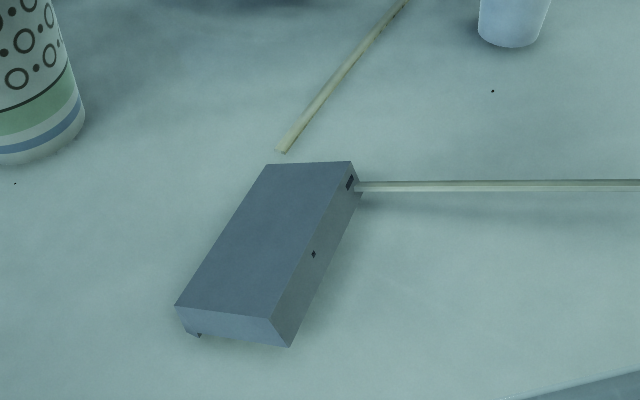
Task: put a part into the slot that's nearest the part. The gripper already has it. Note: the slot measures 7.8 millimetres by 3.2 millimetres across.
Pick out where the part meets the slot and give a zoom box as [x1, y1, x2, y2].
[310, 140, 410, 240]
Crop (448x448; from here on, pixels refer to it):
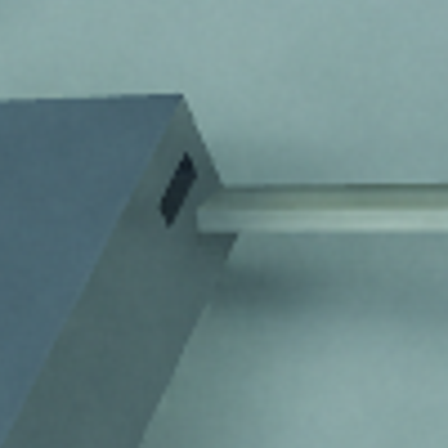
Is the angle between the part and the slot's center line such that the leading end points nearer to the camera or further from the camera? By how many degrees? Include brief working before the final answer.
If it were straight, the part would be seen about 62° from end-on
It's seen about 62° from end-on
Its rear end leans 62 - 62 = 0°
=> 0 degrees
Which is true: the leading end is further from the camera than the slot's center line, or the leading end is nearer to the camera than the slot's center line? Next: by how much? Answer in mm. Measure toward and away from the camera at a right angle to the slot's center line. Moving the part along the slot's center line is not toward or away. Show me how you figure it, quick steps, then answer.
Leading end at [211, 208], slot at [178, 189]
Gap along the axis ≈ 1.8 mm
Pushed straight in, it lands at [195, 208]
Its miss has a component of 16.7 px further from the camera
Scale that way ≈ 4.97 px/mm
Offset = 16.7 / 4.97 = 3.4 mm
=> 3.4 mm further
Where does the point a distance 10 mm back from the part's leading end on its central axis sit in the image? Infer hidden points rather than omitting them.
[306, 208]
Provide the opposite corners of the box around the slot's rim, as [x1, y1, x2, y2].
[158, 149, 197, 230]
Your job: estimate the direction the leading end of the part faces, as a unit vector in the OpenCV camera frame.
[-0.85, -0.01, 0.53]
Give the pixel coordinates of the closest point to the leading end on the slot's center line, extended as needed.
[194, 189]
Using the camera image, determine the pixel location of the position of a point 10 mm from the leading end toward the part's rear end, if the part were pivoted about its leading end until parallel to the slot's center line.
[307, 207]
